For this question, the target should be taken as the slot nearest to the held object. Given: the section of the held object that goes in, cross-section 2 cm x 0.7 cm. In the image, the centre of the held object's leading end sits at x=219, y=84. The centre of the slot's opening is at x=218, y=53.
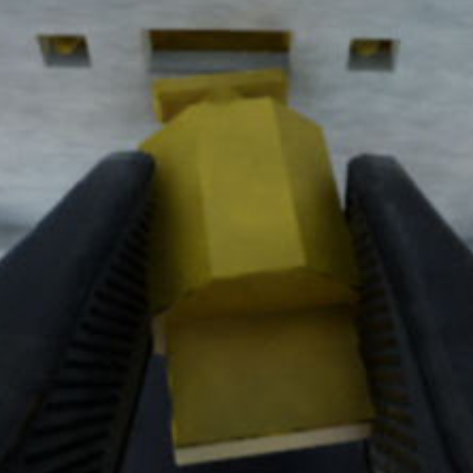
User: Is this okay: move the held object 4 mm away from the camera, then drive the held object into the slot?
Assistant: No. That move goes the wrong way. Tilt the held object's tail end 9.0 degrees left and 2.0 degrees away from the camera, pivoting on its leading end. Shift the held object 4 mm toward the camera. Then guide it straight in.
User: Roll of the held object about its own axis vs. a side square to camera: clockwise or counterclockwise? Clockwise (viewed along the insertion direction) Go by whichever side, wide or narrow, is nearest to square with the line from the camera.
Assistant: Clockwise
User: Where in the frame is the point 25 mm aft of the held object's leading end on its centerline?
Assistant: x=241, y=227
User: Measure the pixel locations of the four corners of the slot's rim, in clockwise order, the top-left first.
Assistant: x=143, y=32, x=291, y=34, x=289, y=73, x=148, y=71
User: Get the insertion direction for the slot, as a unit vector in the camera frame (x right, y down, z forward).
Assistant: [0.02, -0.78, 0.63]
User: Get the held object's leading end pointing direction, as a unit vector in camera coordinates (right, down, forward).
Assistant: [-0.14, -0.75, 0.64]
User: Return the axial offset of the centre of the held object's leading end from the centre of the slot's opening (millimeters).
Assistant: 3
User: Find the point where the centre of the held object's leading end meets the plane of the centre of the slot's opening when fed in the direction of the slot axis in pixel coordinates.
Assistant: x=219, y=70
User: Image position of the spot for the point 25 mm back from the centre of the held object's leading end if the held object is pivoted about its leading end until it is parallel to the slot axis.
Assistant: x=211, y=231
